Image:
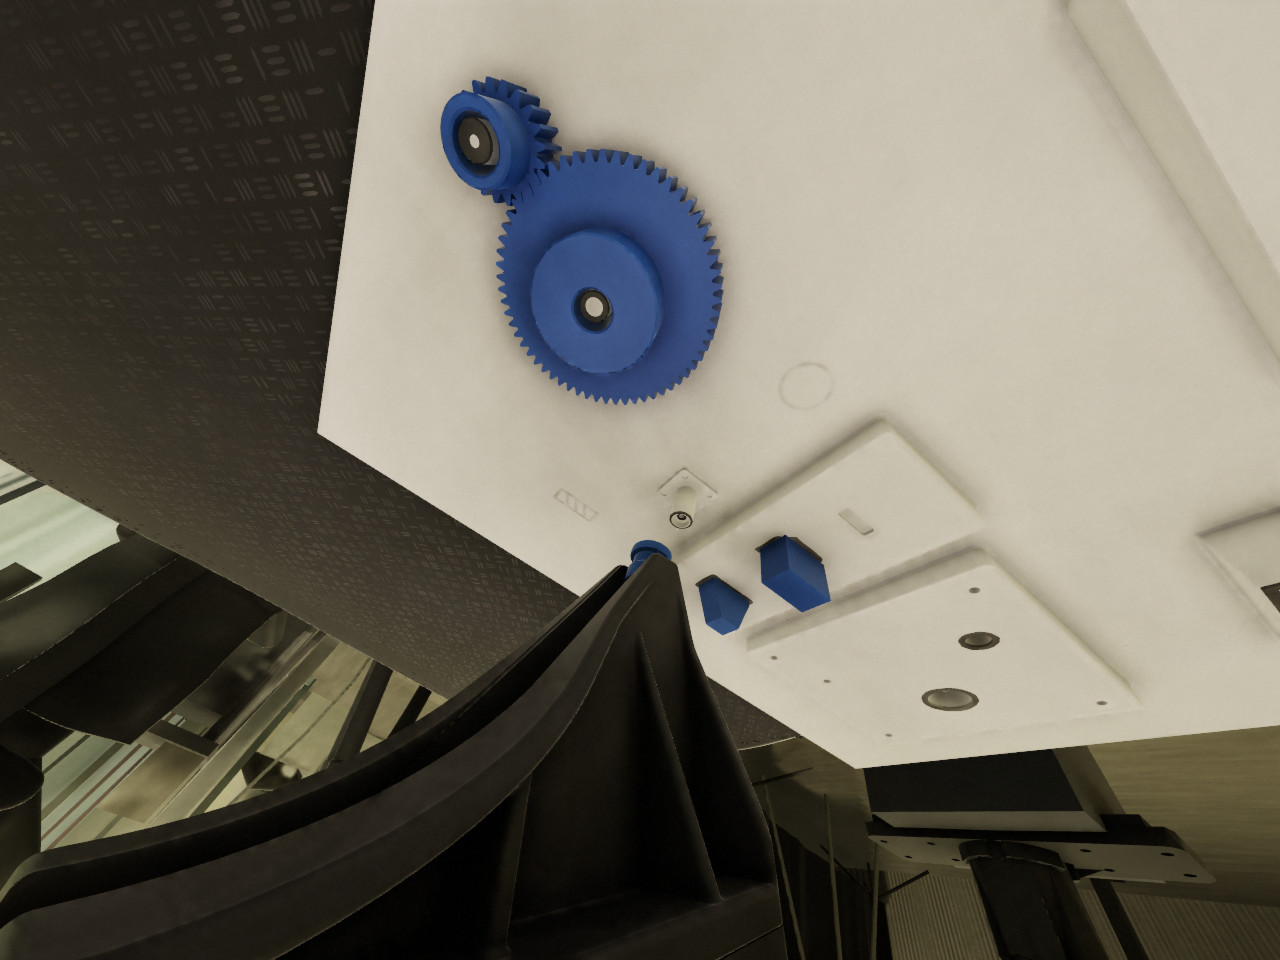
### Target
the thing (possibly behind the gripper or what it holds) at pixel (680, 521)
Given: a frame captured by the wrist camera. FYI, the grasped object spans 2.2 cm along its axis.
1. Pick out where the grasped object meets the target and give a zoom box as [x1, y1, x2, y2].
[600, 470, 700, 570]
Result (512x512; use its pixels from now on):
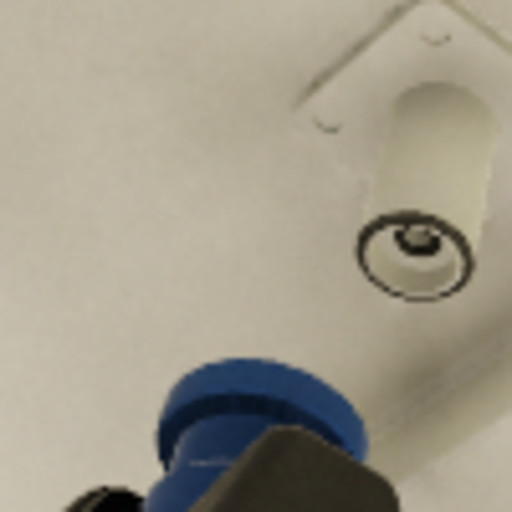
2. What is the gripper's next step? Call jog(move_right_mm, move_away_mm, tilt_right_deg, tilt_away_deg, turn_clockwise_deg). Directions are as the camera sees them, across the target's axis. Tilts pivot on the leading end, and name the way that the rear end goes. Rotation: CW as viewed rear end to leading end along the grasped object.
jog(7.3, -9.9, 0, 0, 0)
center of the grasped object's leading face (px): (265, 426)
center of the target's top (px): (413, 261)
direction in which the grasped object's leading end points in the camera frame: [0.22, -0.61, 0.76]
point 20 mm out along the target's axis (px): (367, 481)
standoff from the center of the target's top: 9 mm
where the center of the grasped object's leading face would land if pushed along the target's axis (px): (291, 330)
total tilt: 1°
